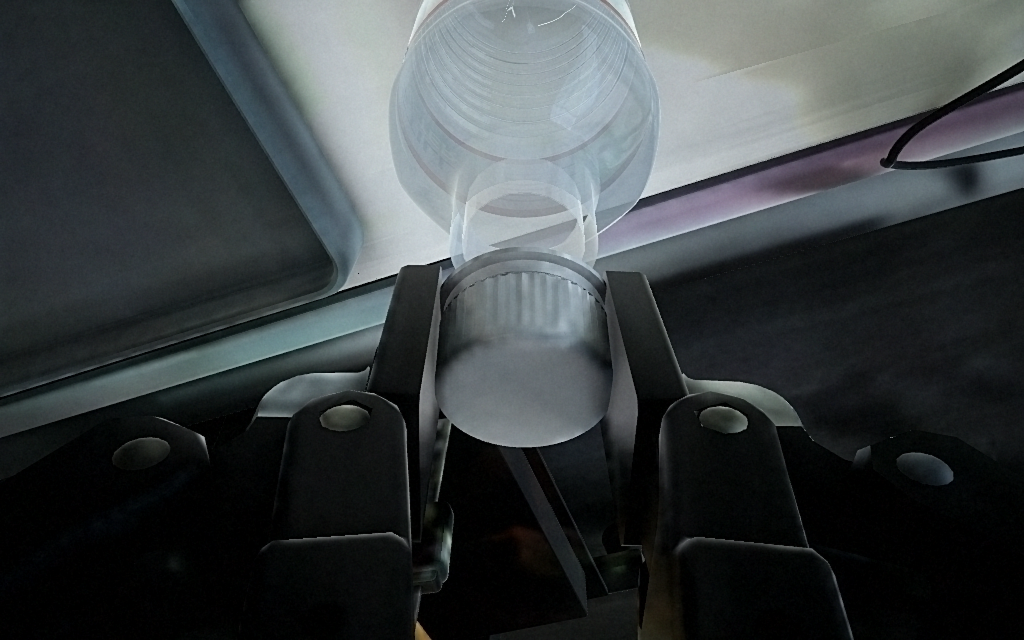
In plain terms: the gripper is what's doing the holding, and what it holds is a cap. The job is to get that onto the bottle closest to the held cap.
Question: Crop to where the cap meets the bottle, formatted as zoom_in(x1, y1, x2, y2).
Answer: zoom_in(370, 90, 740, 460)
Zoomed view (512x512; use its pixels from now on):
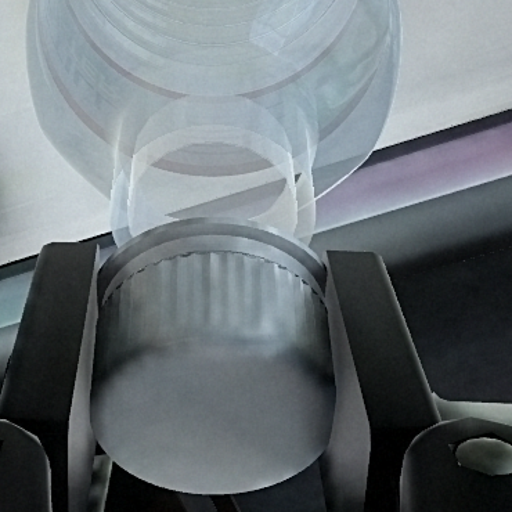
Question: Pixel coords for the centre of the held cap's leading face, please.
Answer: (213,308)
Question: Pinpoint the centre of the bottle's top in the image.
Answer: (212,217)
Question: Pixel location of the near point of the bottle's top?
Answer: (212,141)
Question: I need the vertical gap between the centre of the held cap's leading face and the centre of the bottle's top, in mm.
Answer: 25.9
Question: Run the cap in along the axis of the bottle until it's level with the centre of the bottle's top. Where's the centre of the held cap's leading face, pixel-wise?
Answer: (214,185)
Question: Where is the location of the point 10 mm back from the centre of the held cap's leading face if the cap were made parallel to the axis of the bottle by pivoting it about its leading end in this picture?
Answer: (212,367)
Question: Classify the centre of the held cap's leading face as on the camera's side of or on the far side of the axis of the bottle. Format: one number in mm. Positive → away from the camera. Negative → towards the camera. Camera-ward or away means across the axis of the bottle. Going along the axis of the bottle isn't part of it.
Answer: -4.7
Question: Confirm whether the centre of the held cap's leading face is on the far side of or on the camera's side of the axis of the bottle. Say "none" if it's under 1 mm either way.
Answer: camera's side
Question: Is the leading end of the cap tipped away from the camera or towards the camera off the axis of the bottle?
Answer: towards
